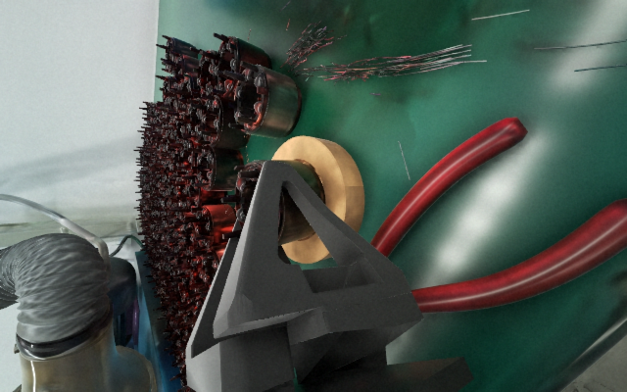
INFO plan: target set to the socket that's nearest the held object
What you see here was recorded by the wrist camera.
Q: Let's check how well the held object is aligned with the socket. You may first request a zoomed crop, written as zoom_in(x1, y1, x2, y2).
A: zoom_in(180, 90, 370, 280)
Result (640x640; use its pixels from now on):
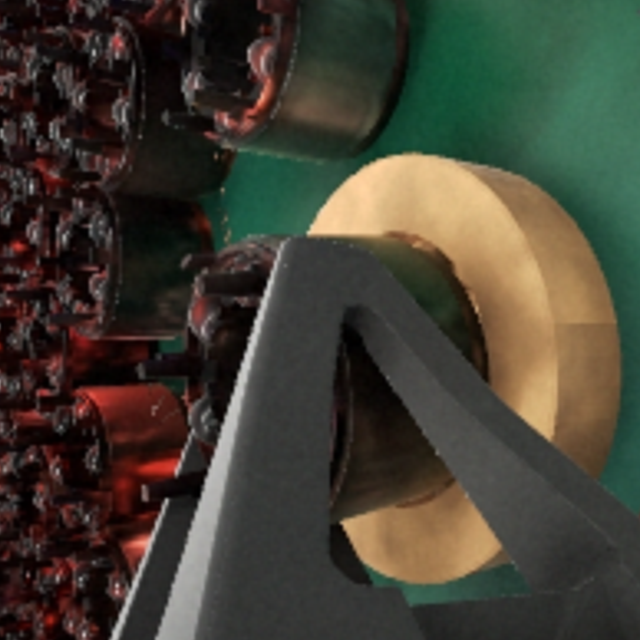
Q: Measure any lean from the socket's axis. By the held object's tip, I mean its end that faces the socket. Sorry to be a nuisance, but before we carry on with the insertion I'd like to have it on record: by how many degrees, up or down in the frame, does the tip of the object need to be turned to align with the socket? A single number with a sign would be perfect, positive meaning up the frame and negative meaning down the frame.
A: -4.0°
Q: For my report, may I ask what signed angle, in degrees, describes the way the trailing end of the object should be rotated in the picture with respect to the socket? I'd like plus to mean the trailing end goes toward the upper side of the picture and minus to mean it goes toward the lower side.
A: +4.0°
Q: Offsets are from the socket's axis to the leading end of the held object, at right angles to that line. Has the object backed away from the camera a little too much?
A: No
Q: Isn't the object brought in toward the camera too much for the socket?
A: Yes
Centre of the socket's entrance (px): [389, 369]
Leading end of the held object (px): [402, 366]
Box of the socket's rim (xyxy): [313, 231, 487, 507]
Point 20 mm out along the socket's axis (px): [303, 374]
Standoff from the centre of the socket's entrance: 2.8 mm
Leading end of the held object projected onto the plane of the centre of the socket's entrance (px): [413, 366]
